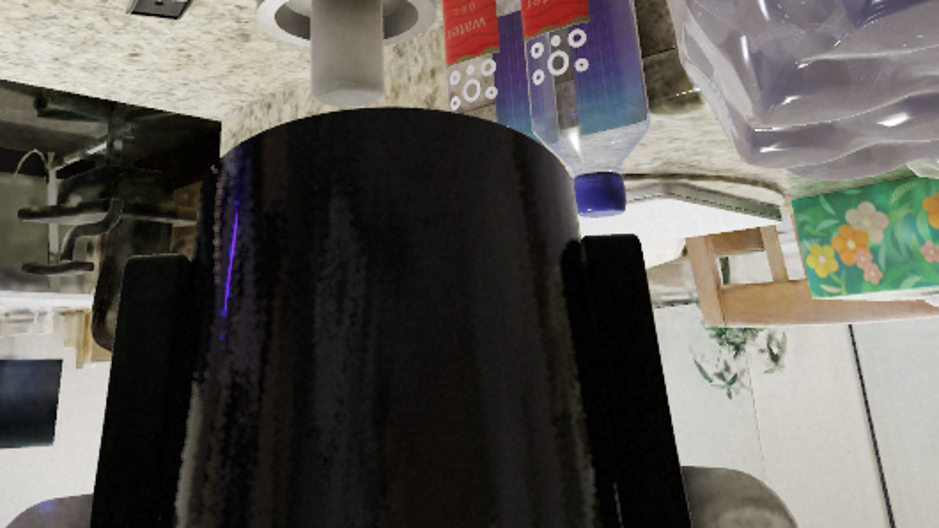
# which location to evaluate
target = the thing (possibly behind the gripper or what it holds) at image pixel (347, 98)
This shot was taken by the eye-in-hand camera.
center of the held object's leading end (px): [387, 210]
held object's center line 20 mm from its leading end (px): [389, 353]
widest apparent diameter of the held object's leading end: 373 px
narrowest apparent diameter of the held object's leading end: 180 px
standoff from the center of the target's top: 20 mm
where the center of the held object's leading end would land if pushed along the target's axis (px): [384, 74]
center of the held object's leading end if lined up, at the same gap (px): [349, 225]
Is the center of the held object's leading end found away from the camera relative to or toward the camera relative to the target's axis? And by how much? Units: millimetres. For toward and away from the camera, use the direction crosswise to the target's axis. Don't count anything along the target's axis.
12 mm toward
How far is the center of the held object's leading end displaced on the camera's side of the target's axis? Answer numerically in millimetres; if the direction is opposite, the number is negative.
12
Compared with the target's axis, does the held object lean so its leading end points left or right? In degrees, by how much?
1 degree right
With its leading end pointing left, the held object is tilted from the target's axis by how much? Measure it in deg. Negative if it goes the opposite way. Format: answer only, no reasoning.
-1
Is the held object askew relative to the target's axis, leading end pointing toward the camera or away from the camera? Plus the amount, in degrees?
18 degrees away
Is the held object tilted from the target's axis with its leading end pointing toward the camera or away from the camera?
away
